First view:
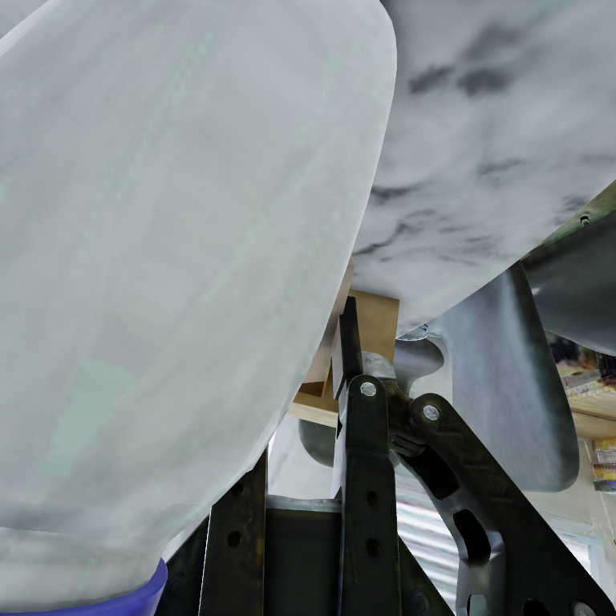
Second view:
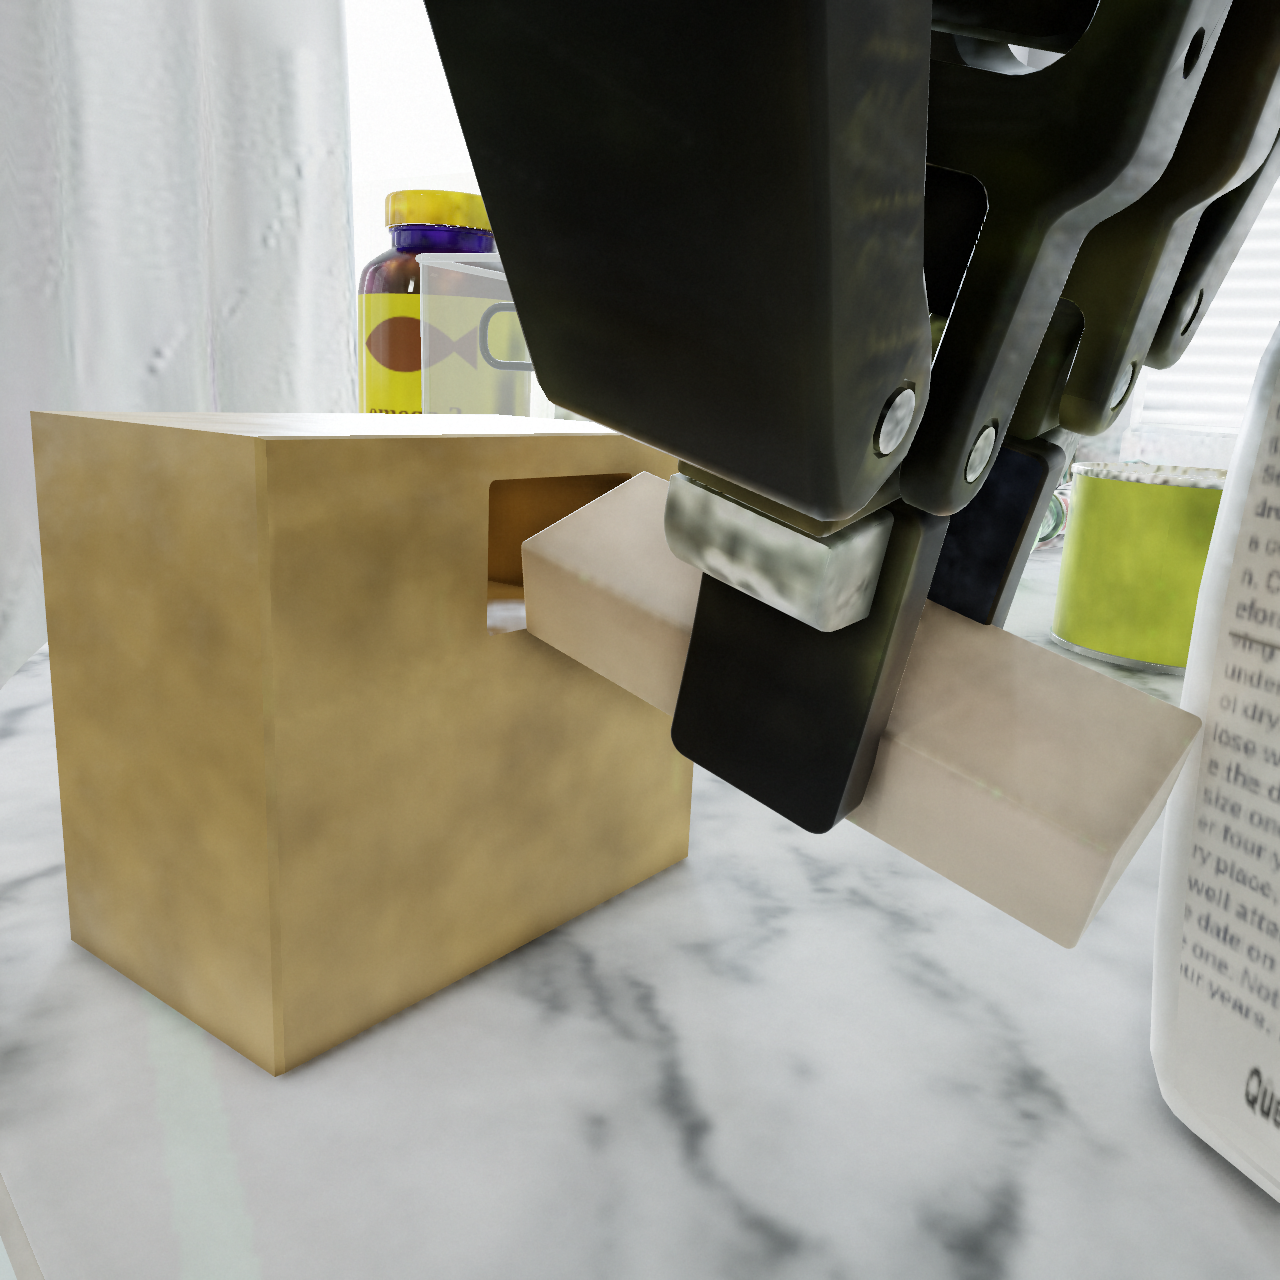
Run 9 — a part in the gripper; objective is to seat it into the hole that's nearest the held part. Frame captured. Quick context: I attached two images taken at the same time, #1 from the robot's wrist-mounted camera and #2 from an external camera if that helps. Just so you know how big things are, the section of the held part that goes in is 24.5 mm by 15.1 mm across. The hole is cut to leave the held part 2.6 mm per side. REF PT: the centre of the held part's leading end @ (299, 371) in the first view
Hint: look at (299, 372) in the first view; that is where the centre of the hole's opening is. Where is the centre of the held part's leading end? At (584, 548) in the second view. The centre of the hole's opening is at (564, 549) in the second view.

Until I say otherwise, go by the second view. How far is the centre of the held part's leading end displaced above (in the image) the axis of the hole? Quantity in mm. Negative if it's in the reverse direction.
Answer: 0.6

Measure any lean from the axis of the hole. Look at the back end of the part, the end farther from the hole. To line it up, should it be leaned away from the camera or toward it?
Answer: Toward it

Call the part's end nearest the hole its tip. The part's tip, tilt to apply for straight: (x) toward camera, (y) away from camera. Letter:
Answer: y

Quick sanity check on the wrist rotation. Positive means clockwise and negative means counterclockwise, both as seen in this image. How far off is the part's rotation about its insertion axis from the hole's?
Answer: -21°

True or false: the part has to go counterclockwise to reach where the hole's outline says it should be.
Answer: False.

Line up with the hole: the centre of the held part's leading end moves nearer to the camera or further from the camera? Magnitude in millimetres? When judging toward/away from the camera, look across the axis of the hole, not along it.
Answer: 0.0 mm

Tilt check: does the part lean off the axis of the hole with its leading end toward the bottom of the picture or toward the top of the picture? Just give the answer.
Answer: up

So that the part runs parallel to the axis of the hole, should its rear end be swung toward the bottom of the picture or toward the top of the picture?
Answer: up

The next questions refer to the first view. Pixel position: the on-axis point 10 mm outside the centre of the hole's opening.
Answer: (300, 366)

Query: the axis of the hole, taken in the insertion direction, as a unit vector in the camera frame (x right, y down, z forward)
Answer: [-0.04, 0.46, 0.89]

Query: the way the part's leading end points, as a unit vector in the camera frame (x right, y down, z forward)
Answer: [-0.09, 0.67, 0.74]

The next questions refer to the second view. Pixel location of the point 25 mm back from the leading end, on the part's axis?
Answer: (731, 623)

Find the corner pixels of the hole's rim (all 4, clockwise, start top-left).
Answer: (489, 480), (632, 472), (626, 607), (486, 636)

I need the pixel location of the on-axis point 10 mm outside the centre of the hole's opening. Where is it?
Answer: (620, 559)

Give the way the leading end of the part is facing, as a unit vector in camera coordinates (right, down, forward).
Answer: [-0.76, -0.42, 0.50]

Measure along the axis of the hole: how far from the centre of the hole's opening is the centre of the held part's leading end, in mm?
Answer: 3.6 mm

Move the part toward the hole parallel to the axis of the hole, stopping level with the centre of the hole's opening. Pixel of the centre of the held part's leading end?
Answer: (564, 545)

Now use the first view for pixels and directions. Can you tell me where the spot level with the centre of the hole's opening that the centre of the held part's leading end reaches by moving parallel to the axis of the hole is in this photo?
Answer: (299, 373)

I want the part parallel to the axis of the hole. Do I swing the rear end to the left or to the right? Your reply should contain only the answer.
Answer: left
